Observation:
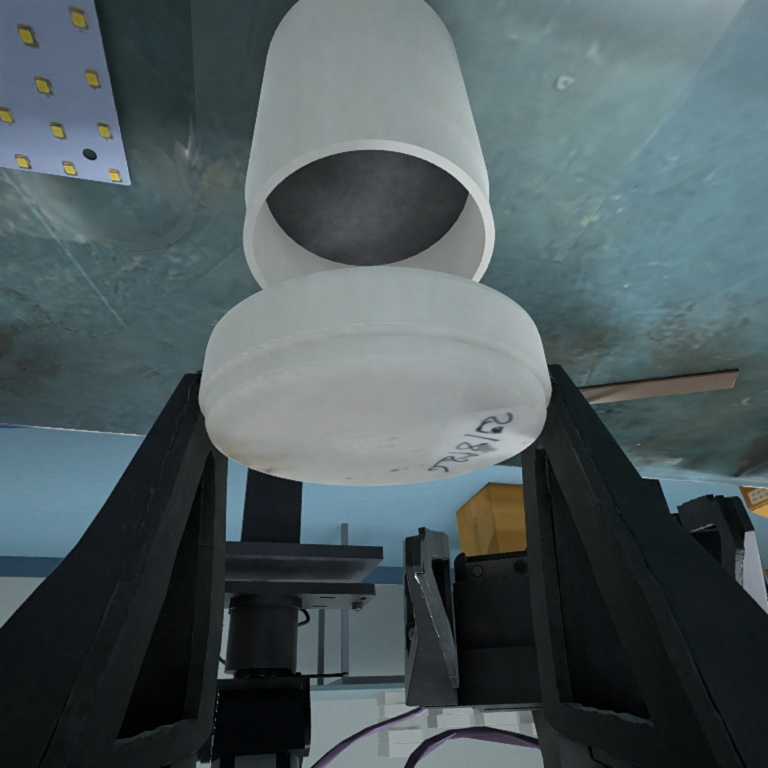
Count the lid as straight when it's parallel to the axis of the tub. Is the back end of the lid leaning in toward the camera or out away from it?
away
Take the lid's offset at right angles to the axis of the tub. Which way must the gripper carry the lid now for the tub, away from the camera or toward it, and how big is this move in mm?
Toward the camera, 4.6 mm.
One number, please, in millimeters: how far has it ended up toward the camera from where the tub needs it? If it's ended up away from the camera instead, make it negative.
-4.6 mm
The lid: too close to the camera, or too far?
Too far
